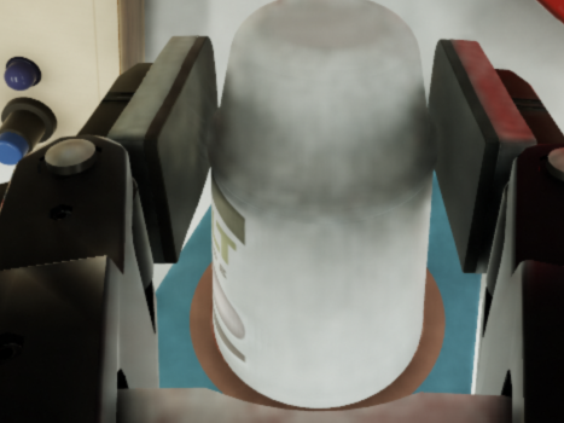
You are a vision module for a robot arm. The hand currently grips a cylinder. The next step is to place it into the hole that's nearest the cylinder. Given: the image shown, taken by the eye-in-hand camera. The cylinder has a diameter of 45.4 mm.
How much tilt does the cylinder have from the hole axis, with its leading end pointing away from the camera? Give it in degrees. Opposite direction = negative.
+1
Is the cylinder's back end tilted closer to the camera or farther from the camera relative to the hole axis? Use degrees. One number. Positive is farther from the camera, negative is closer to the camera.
-1
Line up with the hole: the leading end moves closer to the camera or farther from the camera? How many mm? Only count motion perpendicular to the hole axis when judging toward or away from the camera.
farther, 3.3 mm
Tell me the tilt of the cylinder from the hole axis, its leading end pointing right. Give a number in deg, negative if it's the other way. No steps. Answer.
0
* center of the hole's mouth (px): (317, 303)
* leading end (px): (318, 309)
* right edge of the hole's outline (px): (424, 305)
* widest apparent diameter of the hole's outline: 215 px
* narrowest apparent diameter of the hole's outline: 177 px
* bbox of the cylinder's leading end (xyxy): [213, 234, 421, 409]
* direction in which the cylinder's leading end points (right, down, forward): [-0.02, 0.80, 0.60]
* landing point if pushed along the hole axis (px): (318, 316)
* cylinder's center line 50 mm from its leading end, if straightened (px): (321, 124)
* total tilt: 1 deg
